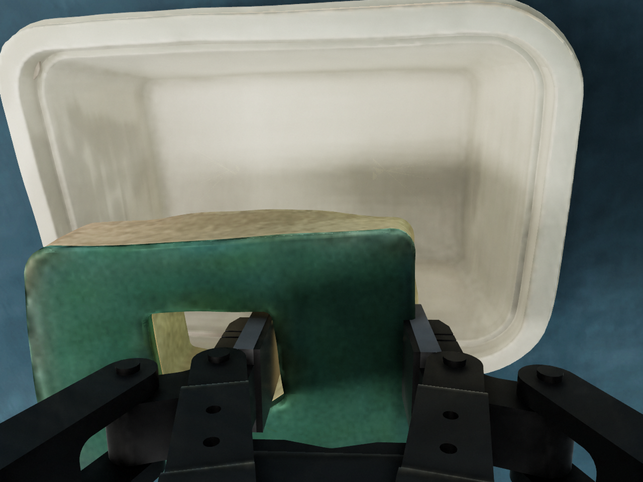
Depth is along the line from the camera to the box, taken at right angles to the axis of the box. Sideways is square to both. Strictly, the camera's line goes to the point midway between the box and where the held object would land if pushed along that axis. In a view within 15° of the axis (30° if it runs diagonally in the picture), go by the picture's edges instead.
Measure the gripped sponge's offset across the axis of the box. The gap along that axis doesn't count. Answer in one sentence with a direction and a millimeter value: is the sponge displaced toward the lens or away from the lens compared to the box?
It is displaced 29.8 mm away from the lens.
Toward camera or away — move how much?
29.8 mm toward the camera.
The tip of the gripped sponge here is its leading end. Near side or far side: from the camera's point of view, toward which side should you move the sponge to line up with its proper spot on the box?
Near side
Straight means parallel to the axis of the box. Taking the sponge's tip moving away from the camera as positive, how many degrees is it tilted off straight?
12°
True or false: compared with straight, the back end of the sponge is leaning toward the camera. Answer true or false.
true
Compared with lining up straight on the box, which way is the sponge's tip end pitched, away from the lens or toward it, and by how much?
Away from the lens, 12°
